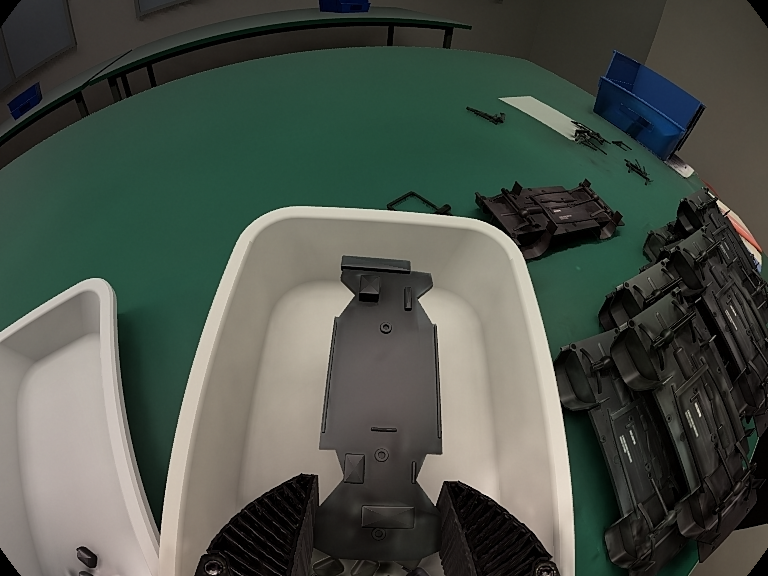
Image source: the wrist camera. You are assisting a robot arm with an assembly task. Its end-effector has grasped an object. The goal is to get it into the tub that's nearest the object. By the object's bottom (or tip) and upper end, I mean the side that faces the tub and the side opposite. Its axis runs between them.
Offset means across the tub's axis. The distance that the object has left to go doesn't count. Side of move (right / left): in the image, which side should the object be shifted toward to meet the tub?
Left

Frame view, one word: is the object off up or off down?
up
